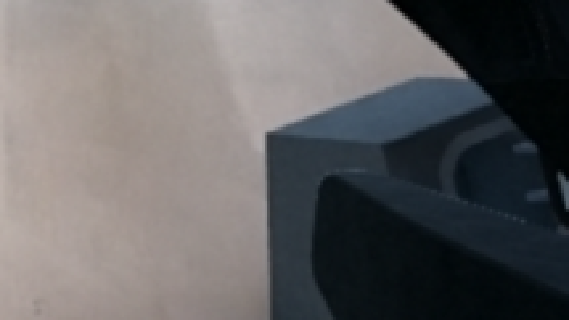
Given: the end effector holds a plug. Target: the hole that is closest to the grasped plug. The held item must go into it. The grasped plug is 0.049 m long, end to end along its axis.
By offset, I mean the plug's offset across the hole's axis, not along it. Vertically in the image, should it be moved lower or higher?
Lower
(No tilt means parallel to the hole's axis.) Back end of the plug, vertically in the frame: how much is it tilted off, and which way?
5°, up
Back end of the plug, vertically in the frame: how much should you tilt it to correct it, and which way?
5°, down
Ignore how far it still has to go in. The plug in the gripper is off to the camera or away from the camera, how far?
To the camera, 2 mm.
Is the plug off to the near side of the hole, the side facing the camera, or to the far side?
near
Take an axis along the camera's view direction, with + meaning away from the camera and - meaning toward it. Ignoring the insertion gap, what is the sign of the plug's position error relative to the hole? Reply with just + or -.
-
